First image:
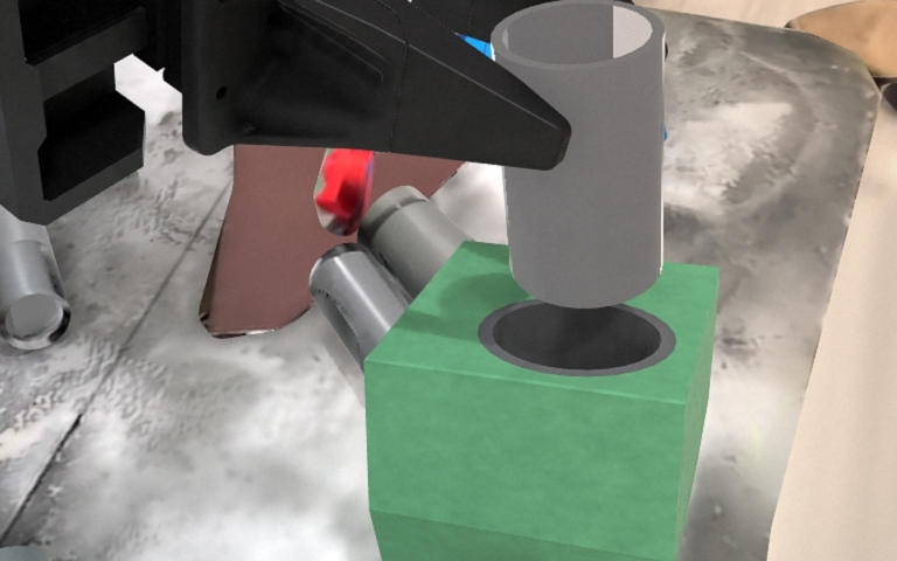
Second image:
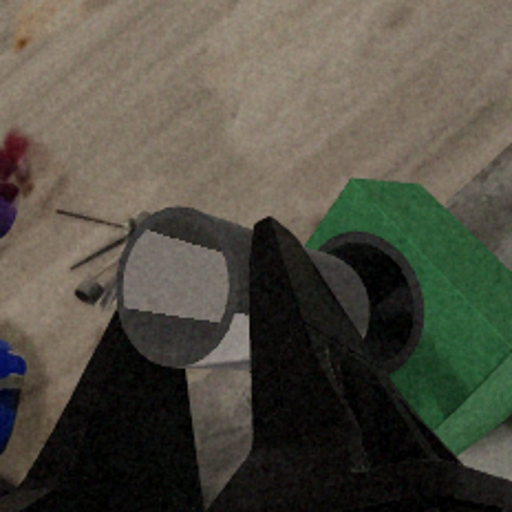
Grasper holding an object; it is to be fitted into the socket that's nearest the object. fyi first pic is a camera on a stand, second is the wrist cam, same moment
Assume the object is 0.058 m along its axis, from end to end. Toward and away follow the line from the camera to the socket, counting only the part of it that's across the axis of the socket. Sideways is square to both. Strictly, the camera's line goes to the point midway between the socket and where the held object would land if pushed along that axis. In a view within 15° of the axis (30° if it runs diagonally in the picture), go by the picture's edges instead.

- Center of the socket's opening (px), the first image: [576, 333]
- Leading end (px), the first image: [585, 263]
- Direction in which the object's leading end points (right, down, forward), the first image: [0.10, 0.79, 0.60]
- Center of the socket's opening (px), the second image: [358, 305]
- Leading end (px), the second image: [314, 311]
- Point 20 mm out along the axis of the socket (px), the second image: [312, 312]
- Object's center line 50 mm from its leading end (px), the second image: [196, 290]
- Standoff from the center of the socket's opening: 17 mm
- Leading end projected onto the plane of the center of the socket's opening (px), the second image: [352, 305]
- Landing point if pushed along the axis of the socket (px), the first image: [582, 331]
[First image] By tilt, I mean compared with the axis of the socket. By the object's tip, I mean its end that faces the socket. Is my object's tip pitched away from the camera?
Yes.
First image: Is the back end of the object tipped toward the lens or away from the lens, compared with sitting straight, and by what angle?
Toward the lens, 15°
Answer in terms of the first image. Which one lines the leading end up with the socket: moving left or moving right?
Left
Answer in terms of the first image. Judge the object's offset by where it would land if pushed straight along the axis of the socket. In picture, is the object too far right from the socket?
Yes
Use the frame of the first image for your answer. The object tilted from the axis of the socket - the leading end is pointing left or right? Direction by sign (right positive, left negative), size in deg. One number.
4
